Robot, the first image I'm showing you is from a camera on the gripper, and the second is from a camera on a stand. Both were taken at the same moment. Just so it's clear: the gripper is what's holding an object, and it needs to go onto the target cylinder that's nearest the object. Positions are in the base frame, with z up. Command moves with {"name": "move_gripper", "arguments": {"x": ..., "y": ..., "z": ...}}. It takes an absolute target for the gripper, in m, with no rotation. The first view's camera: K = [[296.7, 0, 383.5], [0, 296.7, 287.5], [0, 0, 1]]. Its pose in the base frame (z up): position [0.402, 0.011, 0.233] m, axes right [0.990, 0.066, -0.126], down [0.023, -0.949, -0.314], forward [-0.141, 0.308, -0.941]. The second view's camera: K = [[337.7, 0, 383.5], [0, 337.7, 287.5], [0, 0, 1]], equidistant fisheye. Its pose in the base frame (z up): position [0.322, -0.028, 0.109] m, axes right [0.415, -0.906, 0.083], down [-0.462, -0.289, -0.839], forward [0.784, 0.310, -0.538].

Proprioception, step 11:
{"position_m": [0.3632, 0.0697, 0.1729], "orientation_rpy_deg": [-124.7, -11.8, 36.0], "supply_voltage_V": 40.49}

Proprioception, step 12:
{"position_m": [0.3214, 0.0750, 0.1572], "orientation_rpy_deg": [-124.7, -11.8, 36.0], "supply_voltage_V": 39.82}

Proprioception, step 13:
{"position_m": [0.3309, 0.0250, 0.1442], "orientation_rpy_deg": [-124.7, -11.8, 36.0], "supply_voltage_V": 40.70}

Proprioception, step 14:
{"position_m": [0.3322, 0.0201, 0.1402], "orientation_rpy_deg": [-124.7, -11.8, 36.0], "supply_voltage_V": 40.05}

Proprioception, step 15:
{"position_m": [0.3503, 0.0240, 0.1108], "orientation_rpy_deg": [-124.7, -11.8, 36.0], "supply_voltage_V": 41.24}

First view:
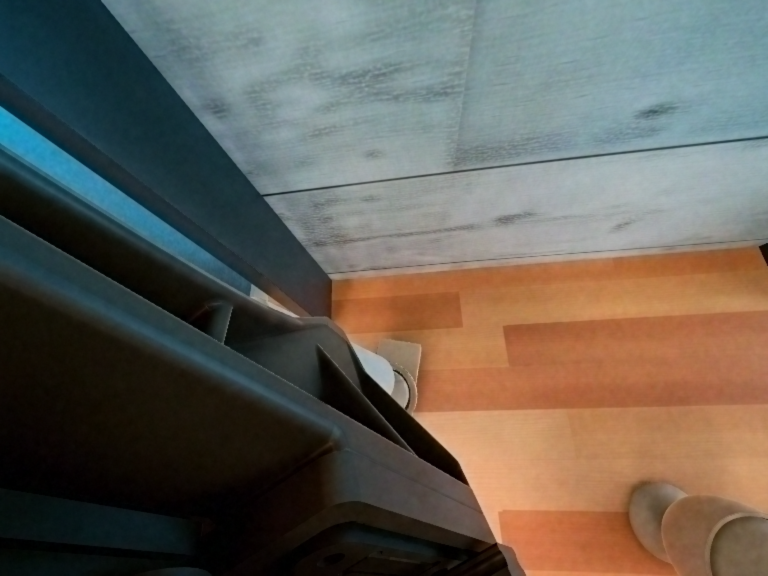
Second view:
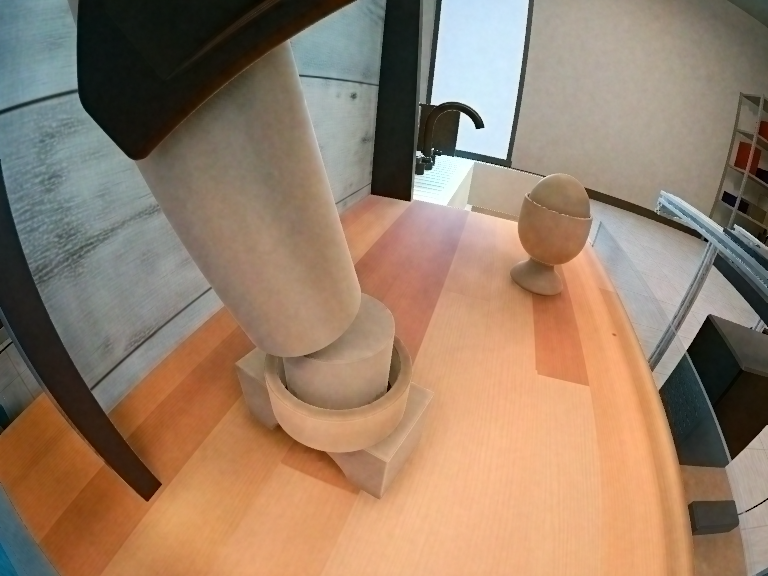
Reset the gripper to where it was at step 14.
{"name": "move_gripper", "arguments": {"x": 0.3322, "y": 0.0201, "z": 0.1402}}
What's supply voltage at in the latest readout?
41.24 V
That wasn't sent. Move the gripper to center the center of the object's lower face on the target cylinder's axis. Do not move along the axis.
{"name": "move_gripper", "arguments": {"x": 0.3555, "y": 0.0174, "z": 0.1108}}
